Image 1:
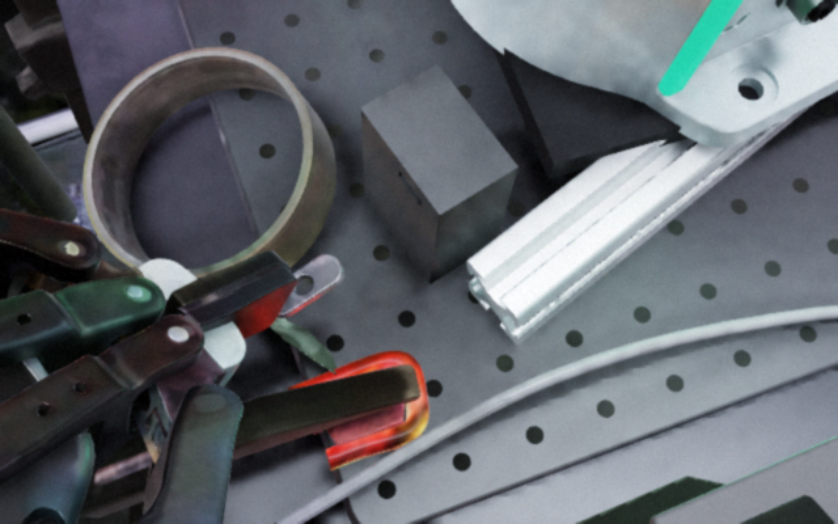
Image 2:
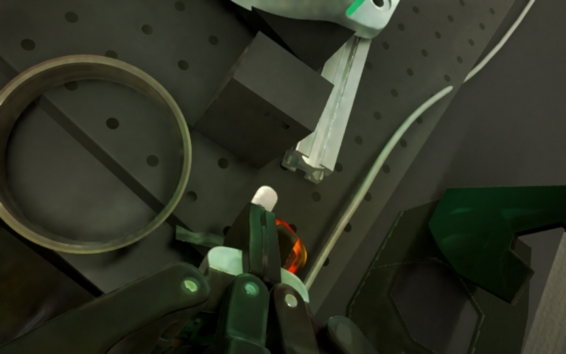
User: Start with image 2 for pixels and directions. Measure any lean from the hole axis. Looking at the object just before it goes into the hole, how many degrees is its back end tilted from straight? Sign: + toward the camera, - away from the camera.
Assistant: -9°
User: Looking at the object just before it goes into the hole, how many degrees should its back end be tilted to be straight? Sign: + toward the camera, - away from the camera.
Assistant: +9°
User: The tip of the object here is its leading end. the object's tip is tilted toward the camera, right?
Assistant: yes
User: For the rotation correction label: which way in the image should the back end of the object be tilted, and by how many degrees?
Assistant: Right, 5°
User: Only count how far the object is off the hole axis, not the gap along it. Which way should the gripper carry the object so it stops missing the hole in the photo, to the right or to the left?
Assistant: It should carry it to the left.
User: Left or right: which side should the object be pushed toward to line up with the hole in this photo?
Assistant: left
